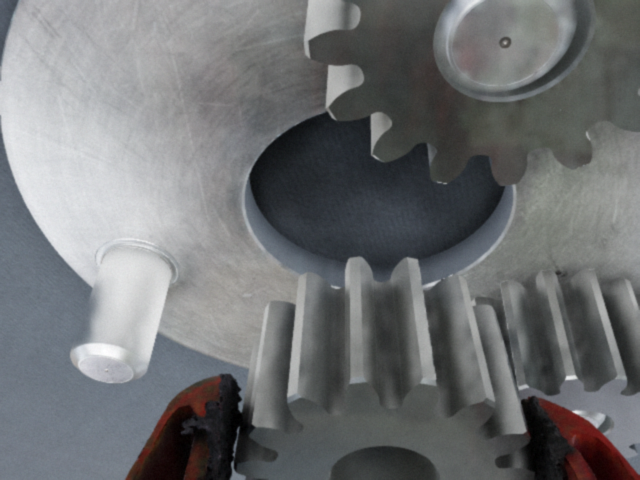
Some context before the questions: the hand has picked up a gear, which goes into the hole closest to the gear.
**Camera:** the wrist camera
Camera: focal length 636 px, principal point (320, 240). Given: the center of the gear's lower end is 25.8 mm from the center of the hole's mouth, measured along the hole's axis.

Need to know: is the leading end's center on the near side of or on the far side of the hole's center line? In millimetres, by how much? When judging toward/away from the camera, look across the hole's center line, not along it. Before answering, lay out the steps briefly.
Leading end at (376, 351), hole at (376, 213)
Gap along the axis ≈ 25.8 mm
Pushed straight in, it lands at (375, 239)
Its miss has a component of 25.7 px to the far side
Scale that way ≈ 3.44 px/mm
Offset = 25.7 / 3.44 = 7.5 mm
Answer: far side, 7.5 mm
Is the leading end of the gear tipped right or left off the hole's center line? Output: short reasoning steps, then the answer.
Leading end at (376, 351)
20 mm back along its center line: (381, 449)
If it were straight, that would be at (378, 465)
The difference has a component of 4.1 px right
At about 6.68 px/mm, that's 4.1 / 6.68 = 0.6 mm
Its tail end leans asin(0.6 / 20) = 2° that way, so its leading end points left
Answer: left
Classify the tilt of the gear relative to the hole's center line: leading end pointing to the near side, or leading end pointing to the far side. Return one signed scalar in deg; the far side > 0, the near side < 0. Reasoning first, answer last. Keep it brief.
If it were straight, the gear would be seen about 59° from end-on
It's seen about 46° from end-on
Its tail end leans 59 - 46 = 13° to the near side, so its leading end points to the far side
Answer: 13
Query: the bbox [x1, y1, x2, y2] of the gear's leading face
[254, 254, 501, 429]
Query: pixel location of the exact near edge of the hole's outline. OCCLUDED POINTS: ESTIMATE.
(375, 104)
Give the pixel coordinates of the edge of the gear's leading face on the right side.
(501, 349)
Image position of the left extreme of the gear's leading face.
(255, 354)
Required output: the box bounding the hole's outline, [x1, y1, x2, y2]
[245, 106, 513, 292]
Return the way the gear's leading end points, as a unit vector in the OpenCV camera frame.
[0.03, -0.58, 0.81]
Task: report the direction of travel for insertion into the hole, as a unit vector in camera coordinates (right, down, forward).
[0.05, -0.75, 0.66]
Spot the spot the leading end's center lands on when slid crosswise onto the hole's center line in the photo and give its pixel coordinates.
(378, 327)
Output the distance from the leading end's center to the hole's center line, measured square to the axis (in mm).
7.5 mm
